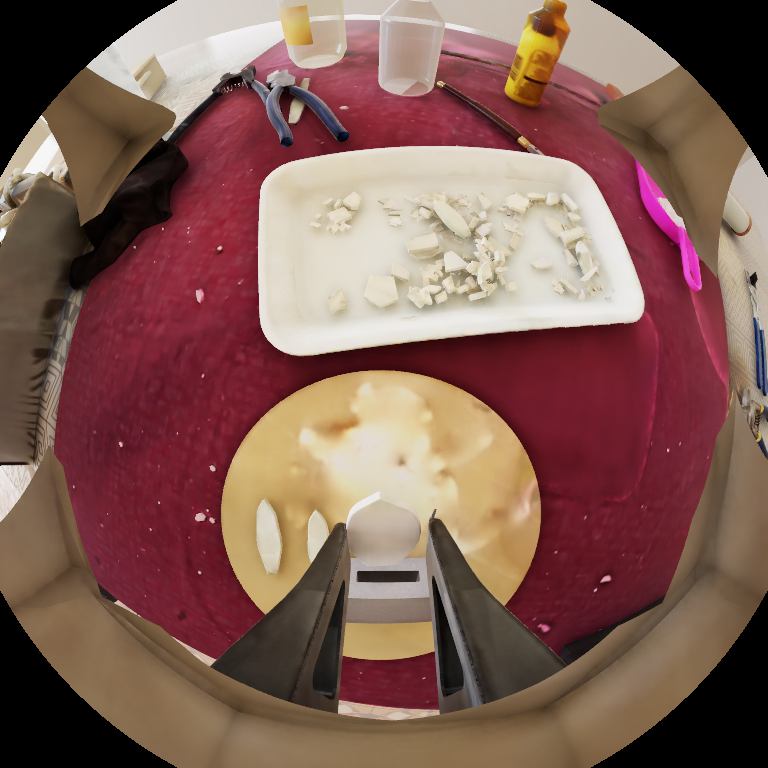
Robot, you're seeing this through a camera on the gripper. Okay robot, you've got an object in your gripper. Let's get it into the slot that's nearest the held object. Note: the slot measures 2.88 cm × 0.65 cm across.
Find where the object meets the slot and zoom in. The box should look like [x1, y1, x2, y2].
[320, 490, 470, 640]
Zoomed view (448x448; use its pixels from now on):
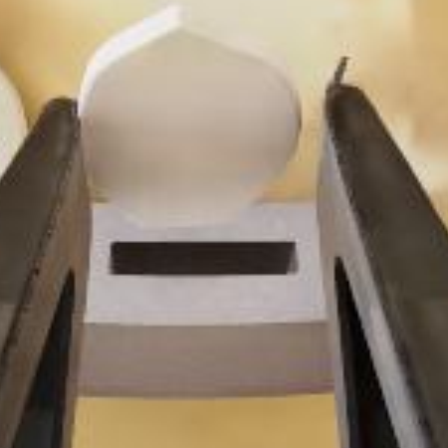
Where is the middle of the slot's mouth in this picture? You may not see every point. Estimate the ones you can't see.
(203, 258)
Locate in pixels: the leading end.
(181, 218)
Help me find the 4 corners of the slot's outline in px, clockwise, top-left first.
(109, 239), (295, 238), (299, 273), (108, 275)
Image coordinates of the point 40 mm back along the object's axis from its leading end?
(190, 23)
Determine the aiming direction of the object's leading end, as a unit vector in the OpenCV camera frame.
[-0.03, 0.90, 0.43]
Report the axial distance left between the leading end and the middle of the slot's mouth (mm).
20.8 mm
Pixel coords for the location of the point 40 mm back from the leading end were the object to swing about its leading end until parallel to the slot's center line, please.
(190, 20)
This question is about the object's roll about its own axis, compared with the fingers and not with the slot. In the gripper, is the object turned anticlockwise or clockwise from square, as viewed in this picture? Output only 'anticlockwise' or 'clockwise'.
anticlockwise
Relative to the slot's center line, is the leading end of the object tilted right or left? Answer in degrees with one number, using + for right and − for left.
0
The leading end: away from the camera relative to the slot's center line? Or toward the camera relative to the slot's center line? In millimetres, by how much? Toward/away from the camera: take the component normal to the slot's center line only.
toward, 5.2 mm
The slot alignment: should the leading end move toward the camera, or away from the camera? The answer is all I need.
away
